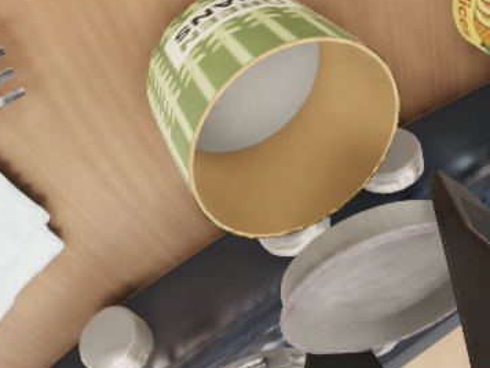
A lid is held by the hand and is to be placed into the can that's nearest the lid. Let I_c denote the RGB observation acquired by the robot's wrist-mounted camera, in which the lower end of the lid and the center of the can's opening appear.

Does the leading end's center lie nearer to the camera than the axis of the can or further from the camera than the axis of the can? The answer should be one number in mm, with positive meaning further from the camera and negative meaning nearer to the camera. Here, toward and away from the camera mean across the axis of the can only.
31
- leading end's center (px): (379, 269)
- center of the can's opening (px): (302, 147)
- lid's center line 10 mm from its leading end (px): (391, 298)
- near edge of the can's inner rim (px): (242, 71)
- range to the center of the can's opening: 12.6 cm
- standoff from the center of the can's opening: 26 mm
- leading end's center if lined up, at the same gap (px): (353, 206)
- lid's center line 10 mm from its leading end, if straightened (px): (399, 293)
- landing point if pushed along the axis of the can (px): (334, 213)
